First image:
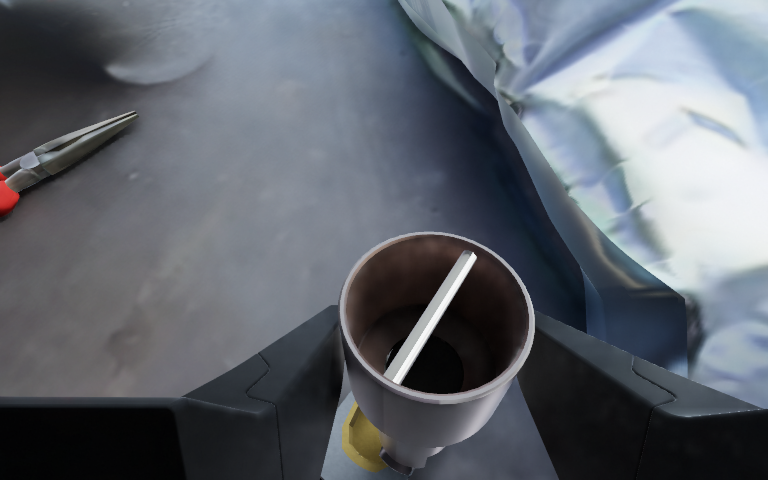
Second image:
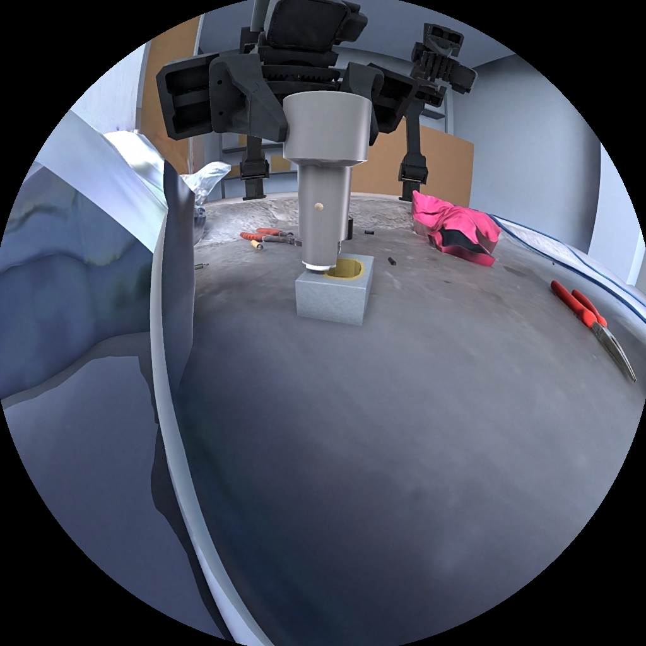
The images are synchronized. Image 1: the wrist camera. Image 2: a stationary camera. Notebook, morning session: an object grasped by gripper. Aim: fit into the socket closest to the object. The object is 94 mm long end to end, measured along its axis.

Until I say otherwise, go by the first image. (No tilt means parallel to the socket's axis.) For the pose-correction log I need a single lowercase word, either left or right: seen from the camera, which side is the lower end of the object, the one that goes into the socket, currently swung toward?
left
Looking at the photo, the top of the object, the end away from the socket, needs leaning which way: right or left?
left
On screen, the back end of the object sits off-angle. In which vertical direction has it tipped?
Up
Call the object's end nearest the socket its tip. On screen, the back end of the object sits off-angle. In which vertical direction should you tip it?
Down
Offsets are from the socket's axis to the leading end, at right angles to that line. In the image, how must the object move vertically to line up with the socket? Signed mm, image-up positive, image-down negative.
+5 mm
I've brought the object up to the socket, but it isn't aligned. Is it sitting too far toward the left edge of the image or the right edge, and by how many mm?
The right edge, 12 mm
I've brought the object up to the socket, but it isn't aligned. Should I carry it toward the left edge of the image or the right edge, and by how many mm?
The left edge, 12 mm
